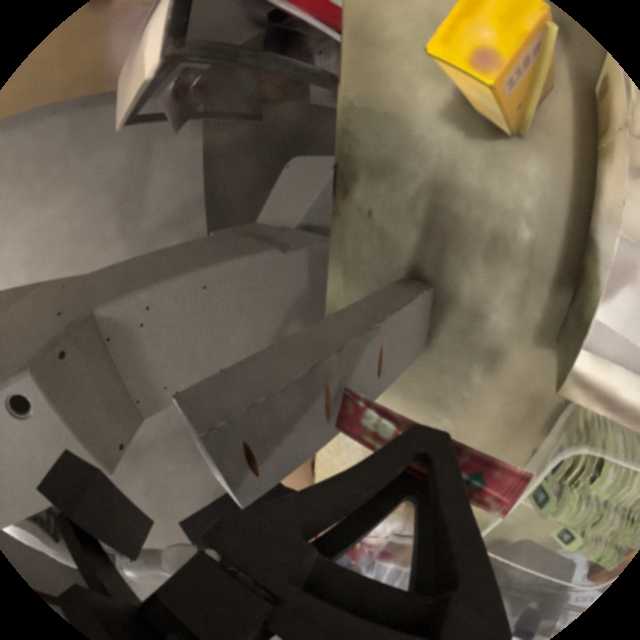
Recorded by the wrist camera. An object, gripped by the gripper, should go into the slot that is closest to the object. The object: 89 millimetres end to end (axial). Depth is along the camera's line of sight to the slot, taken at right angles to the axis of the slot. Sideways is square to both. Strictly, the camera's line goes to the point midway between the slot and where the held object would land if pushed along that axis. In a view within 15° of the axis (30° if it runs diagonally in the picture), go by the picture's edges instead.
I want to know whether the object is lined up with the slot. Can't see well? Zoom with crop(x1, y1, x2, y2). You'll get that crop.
crop(290, 310, 510, 530)
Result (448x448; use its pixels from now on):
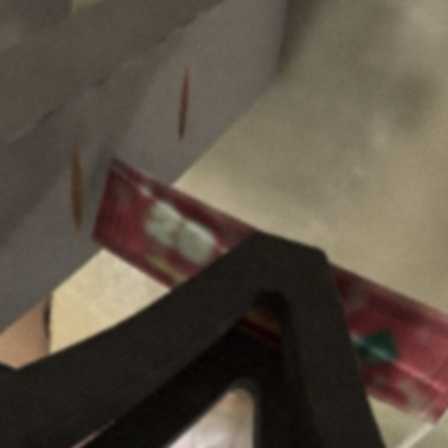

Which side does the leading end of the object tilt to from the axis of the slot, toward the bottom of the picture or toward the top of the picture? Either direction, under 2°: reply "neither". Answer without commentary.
neither

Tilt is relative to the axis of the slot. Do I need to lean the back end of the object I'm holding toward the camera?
Yes.

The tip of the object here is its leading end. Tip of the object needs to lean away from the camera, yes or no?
Yes

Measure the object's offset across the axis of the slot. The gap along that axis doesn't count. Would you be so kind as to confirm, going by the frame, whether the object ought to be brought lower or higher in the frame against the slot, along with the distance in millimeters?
Lower, 1.5 mm

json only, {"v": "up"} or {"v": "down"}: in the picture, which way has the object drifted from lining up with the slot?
{"v": "up"}
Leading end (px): x=99, y=199
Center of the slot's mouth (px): x=76, y=193
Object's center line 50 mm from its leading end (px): x=300, y=308
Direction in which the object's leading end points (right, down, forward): [-0.74, -0.29, 0.61]
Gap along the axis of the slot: 5.9 mm
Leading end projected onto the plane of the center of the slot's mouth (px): x=80, y=188
